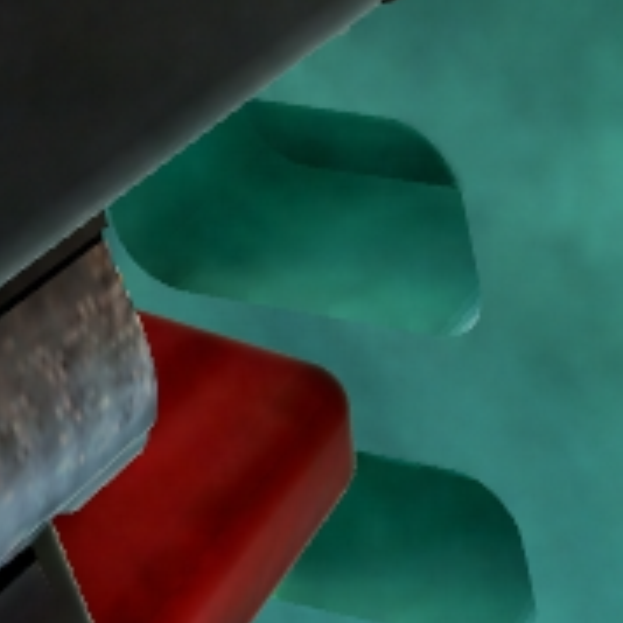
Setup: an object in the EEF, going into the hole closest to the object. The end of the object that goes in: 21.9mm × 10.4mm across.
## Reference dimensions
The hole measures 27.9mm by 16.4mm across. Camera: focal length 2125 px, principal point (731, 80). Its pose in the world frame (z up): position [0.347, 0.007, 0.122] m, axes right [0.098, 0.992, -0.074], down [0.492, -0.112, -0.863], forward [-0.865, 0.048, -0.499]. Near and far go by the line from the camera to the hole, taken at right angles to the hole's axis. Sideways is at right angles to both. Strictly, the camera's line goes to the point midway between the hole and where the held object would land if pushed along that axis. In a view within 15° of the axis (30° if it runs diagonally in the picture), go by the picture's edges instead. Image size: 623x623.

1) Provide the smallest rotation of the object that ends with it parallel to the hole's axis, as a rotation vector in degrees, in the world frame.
[-2, -3, -2]
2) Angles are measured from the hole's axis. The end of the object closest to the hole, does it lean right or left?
It leans left.
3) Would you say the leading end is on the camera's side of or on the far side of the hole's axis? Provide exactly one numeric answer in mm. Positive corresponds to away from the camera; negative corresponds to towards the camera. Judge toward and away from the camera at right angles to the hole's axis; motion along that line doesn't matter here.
1.7
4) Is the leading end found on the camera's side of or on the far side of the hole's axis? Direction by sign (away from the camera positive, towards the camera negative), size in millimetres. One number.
1.7
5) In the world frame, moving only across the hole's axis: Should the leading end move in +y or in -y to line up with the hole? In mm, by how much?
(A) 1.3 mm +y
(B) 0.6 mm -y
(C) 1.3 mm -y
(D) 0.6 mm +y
C
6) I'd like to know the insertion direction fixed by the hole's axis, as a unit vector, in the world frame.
[-0.89, 0.45, 0.00]
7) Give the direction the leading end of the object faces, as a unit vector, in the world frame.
[-0.90, 0.42, 0.06]
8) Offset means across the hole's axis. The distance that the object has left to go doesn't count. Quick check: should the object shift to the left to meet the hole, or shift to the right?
It should shift to the left.
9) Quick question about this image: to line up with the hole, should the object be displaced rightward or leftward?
It should be displaced leftward.
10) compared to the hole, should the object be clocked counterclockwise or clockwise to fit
counterclockwise
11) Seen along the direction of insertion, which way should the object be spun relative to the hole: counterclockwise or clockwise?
It should be spun counterclockwise.
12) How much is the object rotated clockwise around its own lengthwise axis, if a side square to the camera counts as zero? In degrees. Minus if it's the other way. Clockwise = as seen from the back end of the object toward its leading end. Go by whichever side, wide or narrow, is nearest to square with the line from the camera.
-31
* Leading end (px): (210, 367)
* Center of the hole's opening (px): (278, 208)
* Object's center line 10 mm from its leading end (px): (119, 482)
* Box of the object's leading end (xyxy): [51, 266, 368, 468]
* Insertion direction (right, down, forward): [0.36, -0.49, 0.79]
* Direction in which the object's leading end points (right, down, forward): [0.33, -0.55, 0.77]
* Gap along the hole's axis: 11.5 mm
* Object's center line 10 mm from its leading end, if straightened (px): (112, 473)
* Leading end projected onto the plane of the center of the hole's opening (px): (309, 261)
